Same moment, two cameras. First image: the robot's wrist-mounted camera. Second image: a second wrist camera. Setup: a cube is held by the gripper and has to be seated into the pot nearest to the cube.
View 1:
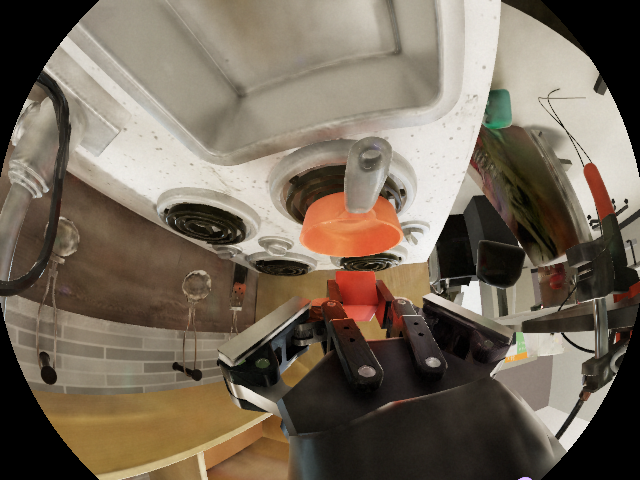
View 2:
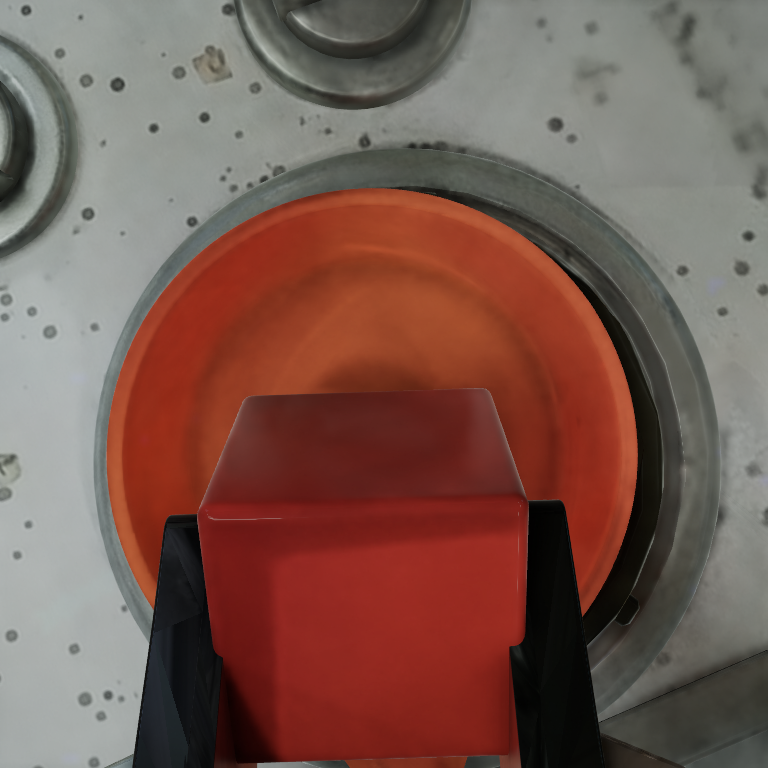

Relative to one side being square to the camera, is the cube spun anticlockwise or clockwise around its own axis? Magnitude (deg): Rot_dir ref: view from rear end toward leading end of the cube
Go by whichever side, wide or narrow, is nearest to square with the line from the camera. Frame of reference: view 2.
Anticlockwise, 3°

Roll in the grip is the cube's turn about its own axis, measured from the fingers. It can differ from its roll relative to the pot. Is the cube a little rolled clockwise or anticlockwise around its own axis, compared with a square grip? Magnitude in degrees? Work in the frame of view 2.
Clockwise, 1°

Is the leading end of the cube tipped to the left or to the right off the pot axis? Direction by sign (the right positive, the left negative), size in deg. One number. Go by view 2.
-1

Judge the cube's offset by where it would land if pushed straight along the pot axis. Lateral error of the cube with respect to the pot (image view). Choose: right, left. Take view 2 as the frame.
Right

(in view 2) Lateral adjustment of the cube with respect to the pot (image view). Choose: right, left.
Left

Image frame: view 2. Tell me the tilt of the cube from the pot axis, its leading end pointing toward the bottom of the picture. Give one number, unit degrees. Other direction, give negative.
-22

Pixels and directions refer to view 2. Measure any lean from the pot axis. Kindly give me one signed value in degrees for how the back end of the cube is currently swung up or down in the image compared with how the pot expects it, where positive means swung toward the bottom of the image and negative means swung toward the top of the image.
+22°

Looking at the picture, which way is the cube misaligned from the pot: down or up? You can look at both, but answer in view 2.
Down
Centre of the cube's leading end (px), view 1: [352, 281]
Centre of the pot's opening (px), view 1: [351, 241]
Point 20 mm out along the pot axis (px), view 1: [352, 264]
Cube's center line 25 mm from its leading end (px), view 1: [355, 309]
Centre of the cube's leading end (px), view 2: [371, 497]
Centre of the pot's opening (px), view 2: [370, 454]
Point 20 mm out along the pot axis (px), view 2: [366, 462]
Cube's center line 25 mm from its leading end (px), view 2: [369, 617]
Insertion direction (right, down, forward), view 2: [0.01, 0.03, 1.00]
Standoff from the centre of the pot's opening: 34.7 mm
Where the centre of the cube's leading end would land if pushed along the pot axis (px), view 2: [375, 475]
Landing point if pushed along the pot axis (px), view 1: [351, 240]

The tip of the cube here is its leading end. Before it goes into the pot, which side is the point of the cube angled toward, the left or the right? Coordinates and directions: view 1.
It's angled toward the left.

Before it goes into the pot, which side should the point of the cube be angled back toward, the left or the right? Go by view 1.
It should be angled back toward the right.
